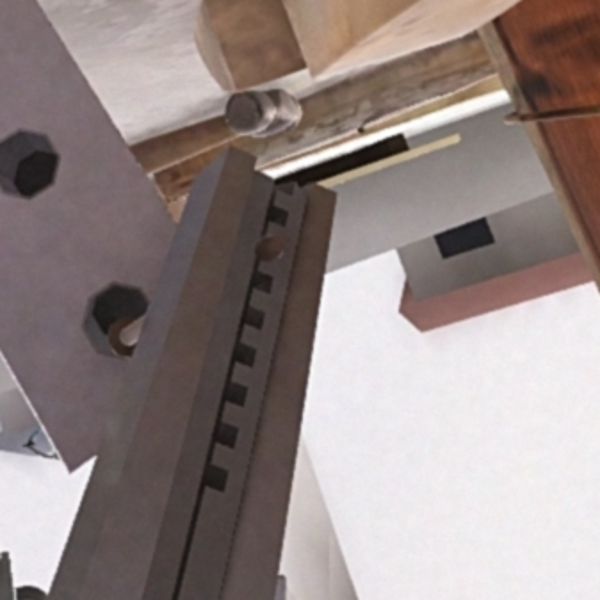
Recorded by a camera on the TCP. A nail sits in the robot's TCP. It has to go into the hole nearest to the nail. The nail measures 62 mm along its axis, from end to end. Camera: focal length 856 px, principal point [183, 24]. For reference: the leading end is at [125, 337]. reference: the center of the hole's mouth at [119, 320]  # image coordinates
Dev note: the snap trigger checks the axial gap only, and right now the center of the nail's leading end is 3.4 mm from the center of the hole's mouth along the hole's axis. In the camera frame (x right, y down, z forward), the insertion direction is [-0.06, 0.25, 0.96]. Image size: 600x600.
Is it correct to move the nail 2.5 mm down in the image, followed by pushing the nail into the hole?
No. That move goes the wrong way. Tilt the nail's rear end 16.0° left and 14.3° down in the image, pivoting on its leading end. Move the nail 2.5 mm up in the image. Then guide it straight in.
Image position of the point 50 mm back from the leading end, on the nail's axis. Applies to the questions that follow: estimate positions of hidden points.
[243, 264]
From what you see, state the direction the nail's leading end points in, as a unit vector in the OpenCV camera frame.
[-0.33, 0.47, 0.82]
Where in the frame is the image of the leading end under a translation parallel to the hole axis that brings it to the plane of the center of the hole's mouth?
[125, 335]
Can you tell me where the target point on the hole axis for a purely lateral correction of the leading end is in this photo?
[118, 321]
